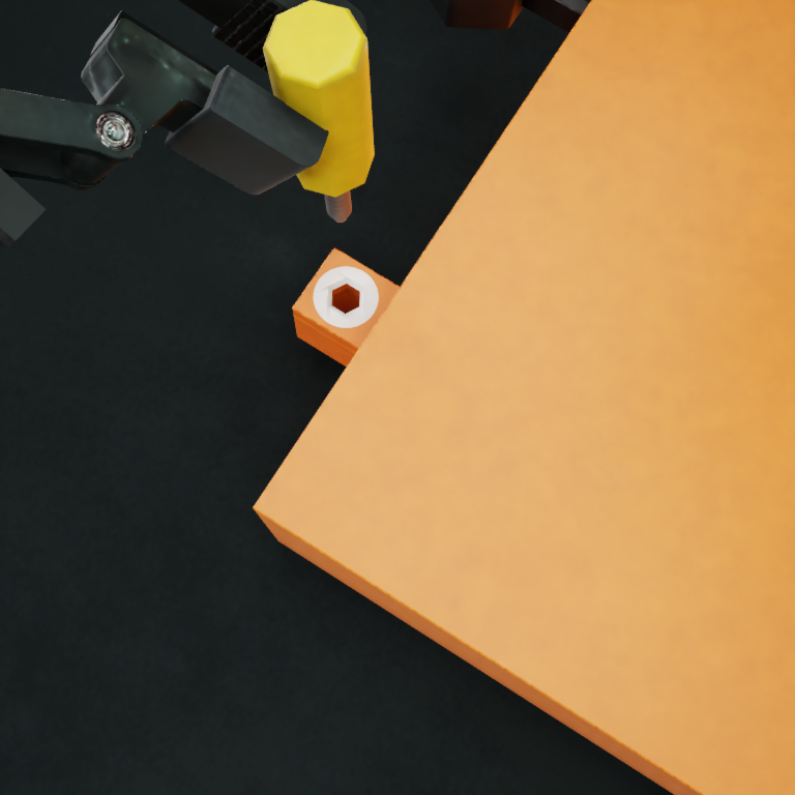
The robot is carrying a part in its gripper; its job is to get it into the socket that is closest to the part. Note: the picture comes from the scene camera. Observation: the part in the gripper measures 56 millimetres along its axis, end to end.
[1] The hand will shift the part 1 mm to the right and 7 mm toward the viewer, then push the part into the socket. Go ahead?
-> No. Swing the part's rear end 3° to the right, pivoting on its lower end. Then make that move, and slide it straight in.

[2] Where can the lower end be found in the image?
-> (340, 217)

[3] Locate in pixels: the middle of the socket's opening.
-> (345, 296)

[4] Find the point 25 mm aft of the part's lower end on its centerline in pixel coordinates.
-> (331, 153)

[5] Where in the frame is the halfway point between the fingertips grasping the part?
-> (310, 107)

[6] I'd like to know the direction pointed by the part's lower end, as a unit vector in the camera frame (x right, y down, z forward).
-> [0.01, 0.27, 0.96]

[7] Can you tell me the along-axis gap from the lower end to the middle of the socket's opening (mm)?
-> 28

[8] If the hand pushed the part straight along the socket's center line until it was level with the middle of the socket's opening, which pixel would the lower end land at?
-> (341, 270)

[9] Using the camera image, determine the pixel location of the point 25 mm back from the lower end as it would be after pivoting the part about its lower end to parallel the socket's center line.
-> (339, 155)
